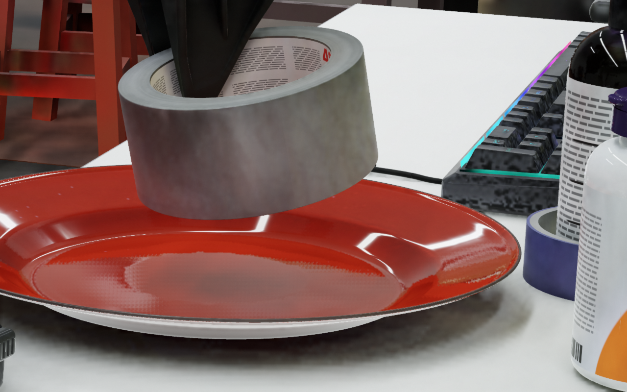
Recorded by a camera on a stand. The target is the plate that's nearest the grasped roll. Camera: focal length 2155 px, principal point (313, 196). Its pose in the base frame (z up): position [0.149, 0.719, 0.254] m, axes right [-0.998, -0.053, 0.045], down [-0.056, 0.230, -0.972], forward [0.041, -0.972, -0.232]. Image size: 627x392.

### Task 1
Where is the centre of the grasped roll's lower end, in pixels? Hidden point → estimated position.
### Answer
(257, 171)
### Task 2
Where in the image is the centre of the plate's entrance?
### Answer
(217, 231)
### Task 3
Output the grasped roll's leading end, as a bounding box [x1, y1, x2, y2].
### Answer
[137, 127, 377, 220]
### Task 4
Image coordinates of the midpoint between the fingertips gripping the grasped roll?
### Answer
(188, 105)
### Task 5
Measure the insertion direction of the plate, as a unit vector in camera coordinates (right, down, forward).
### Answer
[-0.05, 0.97, 0.23]
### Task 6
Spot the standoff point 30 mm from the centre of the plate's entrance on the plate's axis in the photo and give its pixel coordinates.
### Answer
(219, 162)
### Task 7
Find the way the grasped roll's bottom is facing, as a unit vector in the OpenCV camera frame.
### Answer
[0.15, 0.92, 0.36]
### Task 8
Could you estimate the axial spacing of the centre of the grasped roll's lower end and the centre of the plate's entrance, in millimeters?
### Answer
26
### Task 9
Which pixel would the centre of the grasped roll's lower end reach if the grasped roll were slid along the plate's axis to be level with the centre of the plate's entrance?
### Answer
(255, 232)
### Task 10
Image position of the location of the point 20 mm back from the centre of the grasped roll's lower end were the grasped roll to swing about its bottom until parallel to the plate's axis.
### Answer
(259, 125)
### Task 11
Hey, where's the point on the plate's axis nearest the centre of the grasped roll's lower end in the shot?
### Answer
(219, 170)
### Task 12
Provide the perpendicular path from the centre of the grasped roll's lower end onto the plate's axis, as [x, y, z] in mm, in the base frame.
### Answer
[16.0, 2.2, 0.0]
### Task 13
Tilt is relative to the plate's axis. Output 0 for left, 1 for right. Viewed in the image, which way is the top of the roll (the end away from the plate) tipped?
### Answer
0
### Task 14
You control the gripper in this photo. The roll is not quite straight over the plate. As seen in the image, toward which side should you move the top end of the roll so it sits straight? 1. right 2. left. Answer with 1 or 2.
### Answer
1
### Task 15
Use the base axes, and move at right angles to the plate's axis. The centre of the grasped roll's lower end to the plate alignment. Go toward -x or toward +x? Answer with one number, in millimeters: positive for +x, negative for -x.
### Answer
16
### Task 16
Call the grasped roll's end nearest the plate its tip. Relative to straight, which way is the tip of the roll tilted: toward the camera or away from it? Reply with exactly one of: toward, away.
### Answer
away
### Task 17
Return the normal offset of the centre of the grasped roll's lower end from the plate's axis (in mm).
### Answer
16
